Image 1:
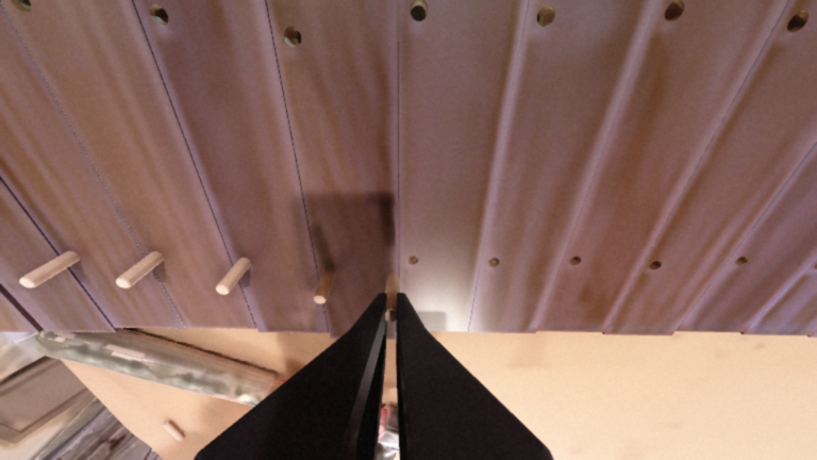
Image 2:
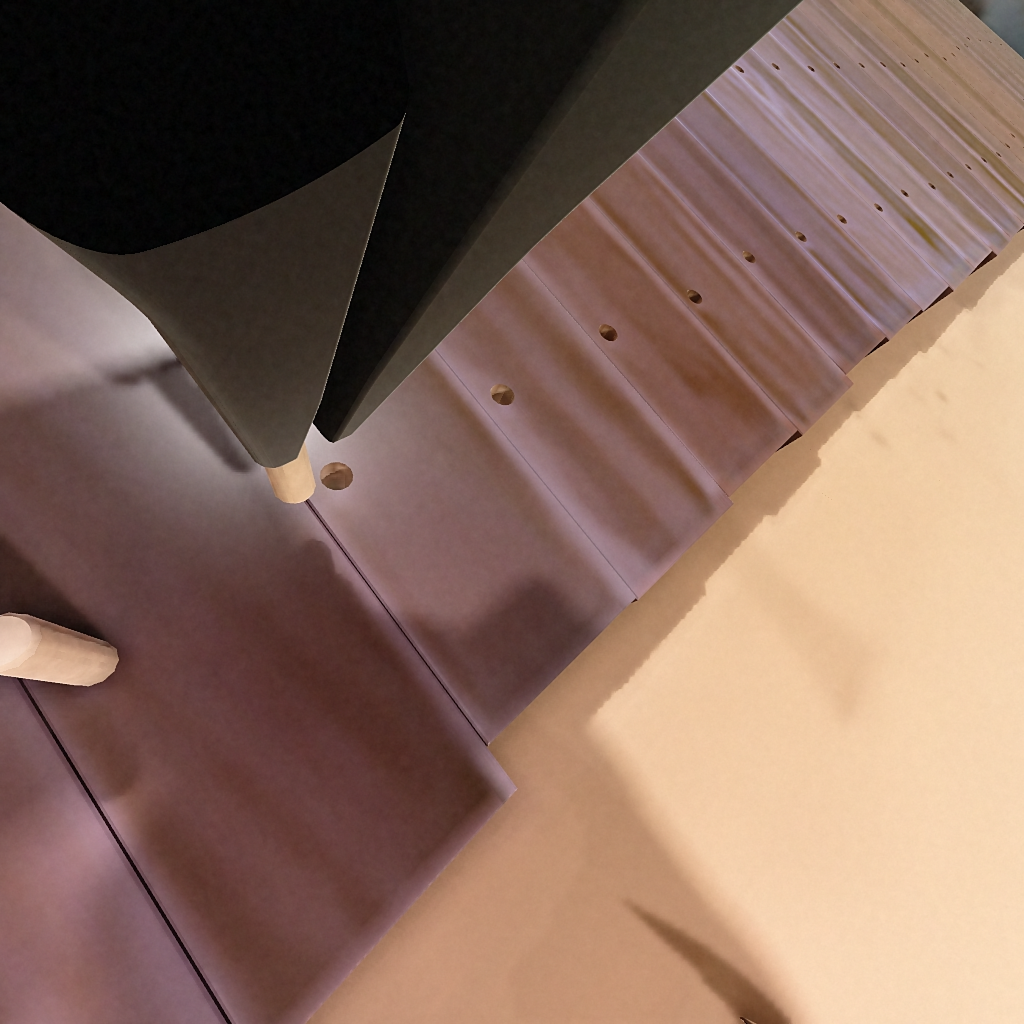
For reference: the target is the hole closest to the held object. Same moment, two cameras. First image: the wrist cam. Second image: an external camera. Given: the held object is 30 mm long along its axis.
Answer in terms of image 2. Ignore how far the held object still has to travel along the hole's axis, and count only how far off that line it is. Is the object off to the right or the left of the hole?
It's off to the left.
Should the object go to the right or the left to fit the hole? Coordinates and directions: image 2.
It should go to the right.
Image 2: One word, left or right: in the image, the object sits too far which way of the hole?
left
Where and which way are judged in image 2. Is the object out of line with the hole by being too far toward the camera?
Yes
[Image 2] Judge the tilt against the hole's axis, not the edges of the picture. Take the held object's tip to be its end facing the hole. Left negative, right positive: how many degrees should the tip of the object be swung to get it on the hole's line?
-6°
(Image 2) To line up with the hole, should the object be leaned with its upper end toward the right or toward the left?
Its upper end should be leaned toward the right.
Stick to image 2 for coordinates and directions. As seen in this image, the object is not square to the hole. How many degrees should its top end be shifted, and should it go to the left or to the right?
6 degrees, to the right
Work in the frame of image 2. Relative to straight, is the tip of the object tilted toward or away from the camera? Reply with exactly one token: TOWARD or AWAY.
TOWARD
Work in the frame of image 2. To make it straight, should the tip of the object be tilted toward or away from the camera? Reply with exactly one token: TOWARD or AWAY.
AWAY
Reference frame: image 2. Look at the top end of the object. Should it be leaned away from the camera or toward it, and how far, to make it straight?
Toward the camera, 14 degrees
